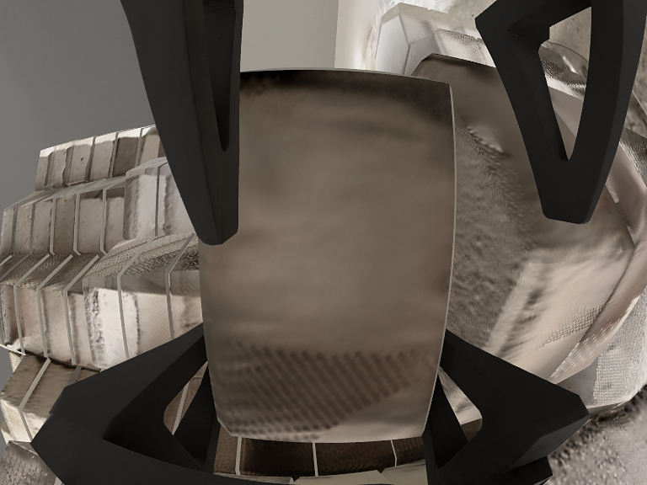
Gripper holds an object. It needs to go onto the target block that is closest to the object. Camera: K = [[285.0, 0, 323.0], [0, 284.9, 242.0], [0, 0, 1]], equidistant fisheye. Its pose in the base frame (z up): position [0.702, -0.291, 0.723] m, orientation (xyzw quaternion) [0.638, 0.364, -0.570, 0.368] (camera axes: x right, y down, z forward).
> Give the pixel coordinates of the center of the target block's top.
(401, 245)
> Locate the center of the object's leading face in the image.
(381, 244)
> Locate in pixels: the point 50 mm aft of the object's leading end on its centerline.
(299, 242)
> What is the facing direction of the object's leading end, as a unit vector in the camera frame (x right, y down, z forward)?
[1.00, 0.02, 0.01]
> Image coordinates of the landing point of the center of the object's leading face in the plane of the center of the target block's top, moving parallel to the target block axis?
(401, 243)
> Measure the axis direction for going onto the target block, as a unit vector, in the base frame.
[0.00, 0.00, -1.00]
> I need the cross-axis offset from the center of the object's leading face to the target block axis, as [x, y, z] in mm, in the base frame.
[0.7, -1.3, 0.0]
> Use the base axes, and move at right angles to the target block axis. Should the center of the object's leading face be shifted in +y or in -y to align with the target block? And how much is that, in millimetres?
-y, 1.3 mm
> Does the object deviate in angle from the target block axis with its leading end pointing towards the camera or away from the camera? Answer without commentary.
Towards
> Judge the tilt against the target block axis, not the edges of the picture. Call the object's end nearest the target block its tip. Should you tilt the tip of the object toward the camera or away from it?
away
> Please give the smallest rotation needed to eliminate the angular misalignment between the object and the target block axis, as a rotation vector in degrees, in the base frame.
[-1, 6, 0]
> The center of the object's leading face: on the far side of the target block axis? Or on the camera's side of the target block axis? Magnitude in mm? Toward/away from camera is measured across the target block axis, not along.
Camera's side, 0.8 mm
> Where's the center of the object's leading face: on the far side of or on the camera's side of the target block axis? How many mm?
Camera's side, 0.8 mm
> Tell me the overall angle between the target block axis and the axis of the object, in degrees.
6°
